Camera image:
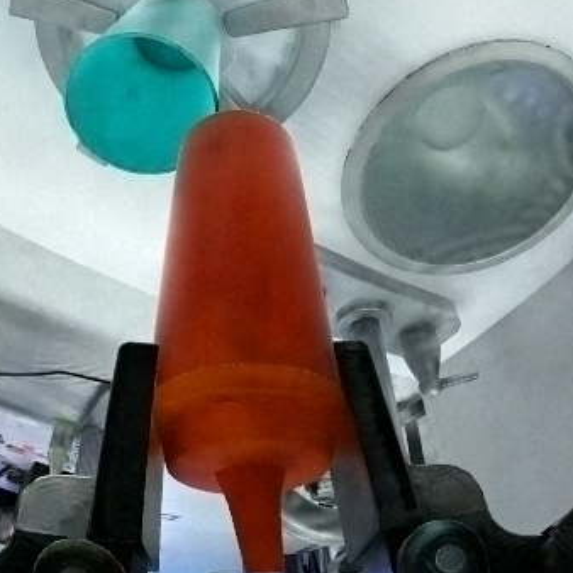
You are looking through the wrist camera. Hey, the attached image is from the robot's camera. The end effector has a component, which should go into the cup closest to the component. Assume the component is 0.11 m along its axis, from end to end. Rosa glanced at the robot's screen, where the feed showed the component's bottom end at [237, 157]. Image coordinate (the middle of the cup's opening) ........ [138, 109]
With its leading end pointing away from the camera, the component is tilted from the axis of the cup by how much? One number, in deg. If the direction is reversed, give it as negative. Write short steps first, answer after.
If it were straight, the component would be seen about 35° from end-on
It's seen about 37° from end-on
Its rear end leans 37 - 35 = 2° away from the camera, so its leading end points towards the camera
So: -2
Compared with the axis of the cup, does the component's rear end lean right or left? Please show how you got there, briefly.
Leading end at [237, 157]
50 mm back along its center line: [234, 293]
If it were straight, that would be at [229, 288]
The difference has a component of 6.9 px right
At about 4.52 px/mm, that's 6.9 / 4.52 = 1.5 mm
Its rear end leans asin(1.5 / 50) = 2° that way, so its leading end points left
So: Right
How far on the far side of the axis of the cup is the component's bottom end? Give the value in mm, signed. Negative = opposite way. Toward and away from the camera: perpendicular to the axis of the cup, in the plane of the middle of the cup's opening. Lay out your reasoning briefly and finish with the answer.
Leading end at [237, 157], cup at [138, 109]
Gap along the axis ≈ 5.1 mm
Pushed straight in, it lands at [238, 147]
Its miss has a component of 13.1 px away from the camera
Scale that way ≈ 2.81 px/mm
Offset = 13.1 / 2.81 = 4.7 mm
So: 4.7
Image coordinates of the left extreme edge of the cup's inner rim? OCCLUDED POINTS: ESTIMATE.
[66, 91]
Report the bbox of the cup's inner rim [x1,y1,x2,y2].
[67, 37, 214, 171]
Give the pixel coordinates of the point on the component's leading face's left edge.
[180, 144]
